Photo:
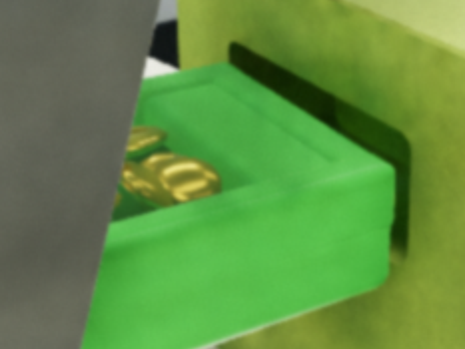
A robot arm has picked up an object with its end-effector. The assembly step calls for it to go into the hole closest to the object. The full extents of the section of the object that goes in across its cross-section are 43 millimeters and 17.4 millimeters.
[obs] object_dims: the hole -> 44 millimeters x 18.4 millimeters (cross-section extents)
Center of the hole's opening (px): [309, 145]
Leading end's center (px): [305, 162]
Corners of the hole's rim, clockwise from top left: [228, 37], [411, 137], [407, 273], [231, 151]
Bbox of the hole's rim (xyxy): [228, 37, 411, 273]
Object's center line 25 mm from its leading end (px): [135, 207]
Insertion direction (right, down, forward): [0.81, -0.19, 0.55]
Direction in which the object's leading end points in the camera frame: [0.82, -0.18, 0.54]
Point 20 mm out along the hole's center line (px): [177, 181]
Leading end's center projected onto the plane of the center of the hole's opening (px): [310, 160]
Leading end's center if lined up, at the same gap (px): [304, 146]
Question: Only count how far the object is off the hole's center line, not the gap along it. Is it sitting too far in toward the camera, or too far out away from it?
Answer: Too far out away from it
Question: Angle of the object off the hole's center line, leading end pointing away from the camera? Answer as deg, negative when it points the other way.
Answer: -1
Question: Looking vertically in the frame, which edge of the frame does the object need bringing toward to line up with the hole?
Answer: The top edge
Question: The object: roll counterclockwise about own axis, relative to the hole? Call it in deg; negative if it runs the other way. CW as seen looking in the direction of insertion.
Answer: -1
